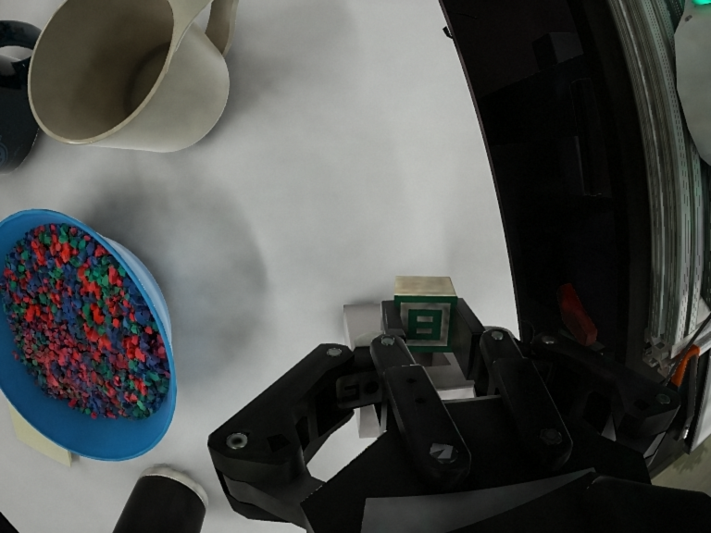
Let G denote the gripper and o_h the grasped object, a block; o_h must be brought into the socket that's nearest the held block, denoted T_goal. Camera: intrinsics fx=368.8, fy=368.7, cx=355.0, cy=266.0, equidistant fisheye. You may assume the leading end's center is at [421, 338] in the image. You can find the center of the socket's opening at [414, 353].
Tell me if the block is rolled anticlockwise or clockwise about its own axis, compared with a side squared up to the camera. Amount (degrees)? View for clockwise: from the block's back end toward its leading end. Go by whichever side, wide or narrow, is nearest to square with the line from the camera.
Anticlockwise, 4°
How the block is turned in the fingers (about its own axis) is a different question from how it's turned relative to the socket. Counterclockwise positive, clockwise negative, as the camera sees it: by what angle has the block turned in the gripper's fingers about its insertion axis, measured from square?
-7°
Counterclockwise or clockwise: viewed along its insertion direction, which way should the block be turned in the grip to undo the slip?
It should be turned counterclockwise in the grip.
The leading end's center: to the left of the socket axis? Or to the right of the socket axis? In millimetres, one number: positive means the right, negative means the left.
3
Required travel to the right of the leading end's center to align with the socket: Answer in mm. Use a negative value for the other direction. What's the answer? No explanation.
-3
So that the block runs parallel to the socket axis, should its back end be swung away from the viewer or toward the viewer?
Away
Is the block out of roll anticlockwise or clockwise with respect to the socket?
Clockwise
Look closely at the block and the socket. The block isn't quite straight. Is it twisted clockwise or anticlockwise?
clockwise
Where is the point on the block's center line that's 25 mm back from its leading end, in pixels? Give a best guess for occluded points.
[424, 291]
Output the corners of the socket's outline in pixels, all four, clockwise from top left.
[381, 342], [434, 339], [451, 364], [391, 369]
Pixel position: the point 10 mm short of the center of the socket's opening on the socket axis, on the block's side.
[416, 335]
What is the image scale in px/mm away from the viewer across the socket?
0.9
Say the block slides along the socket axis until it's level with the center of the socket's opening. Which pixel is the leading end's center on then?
[420, 353]
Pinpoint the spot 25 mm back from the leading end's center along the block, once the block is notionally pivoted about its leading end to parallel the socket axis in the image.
[425, 290]
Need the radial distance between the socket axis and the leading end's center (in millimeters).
3 mm
